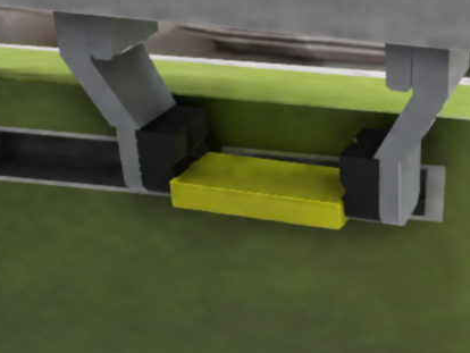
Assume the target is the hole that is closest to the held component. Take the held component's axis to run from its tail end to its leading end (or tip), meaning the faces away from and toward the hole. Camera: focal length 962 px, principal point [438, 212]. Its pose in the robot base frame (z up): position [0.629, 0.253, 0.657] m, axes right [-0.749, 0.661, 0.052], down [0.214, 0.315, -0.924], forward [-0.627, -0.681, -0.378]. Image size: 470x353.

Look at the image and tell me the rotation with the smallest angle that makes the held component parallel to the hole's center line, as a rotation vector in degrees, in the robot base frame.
[3, -3, 7]
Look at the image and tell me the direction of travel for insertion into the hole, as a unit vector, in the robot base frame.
[-0.75, -0.66, 0.00]
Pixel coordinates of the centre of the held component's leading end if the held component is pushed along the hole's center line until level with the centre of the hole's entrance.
[291, 165]
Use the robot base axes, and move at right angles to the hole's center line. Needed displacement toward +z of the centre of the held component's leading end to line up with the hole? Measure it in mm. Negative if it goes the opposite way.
-4
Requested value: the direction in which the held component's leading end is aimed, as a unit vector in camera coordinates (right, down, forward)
[0.25, -0.43, 0.87]
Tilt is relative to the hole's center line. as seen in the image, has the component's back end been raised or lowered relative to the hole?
it's been lowered.
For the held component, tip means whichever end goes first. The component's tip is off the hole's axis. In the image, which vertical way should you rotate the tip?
Down
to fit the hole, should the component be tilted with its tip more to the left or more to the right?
left
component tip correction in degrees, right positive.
-7
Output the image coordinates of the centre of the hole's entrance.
[331, 184]
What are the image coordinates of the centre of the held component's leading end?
[285, 173]
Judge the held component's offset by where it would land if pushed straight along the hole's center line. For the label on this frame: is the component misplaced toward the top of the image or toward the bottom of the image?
Top
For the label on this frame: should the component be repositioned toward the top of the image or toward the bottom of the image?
Bottom
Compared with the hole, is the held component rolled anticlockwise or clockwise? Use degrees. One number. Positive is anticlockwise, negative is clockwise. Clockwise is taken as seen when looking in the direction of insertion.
1
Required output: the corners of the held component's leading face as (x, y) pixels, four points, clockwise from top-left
[205, 151], [366, 171], [366, 196], [208, 175]
